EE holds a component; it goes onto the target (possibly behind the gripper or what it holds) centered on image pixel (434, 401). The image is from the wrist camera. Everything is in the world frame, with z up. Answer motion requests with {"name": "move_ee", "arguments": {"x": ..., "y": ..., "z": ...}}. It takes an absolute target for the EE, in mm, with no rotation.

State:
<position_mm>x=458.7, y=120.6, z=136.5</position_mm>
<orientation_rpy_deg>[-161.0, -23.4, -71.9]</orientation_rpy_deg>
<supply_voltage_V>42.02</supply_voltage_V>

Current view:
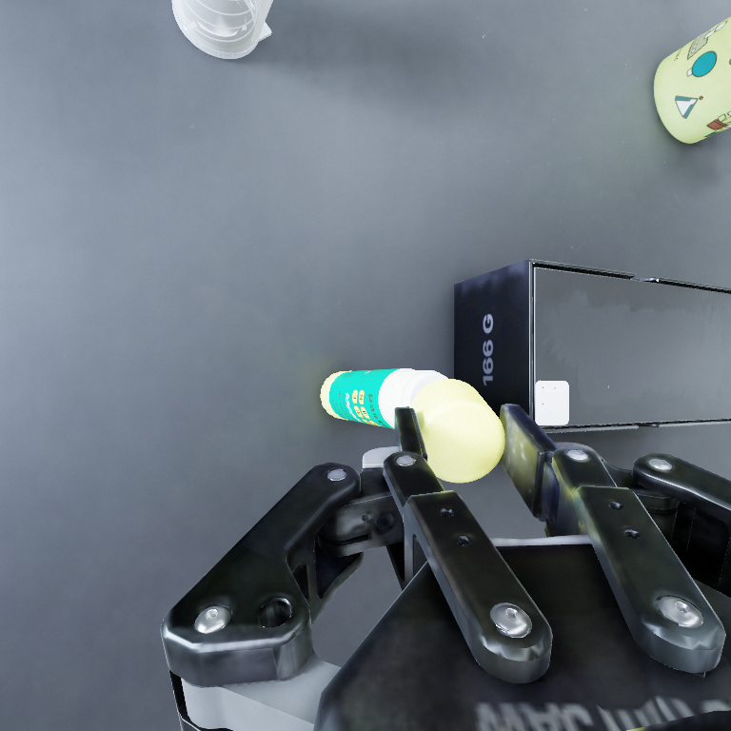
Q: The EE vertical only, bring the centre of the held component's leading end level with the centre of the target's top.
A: {"name": "move_ee", "arguments": {"x": 458.7, "y": 120.6, "z": 124.9}}
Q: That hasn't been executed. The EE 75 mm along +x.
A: {"name": "move_ee", "arguments": {"x": 533.7, "y": 120.6, "z": 136.5}}
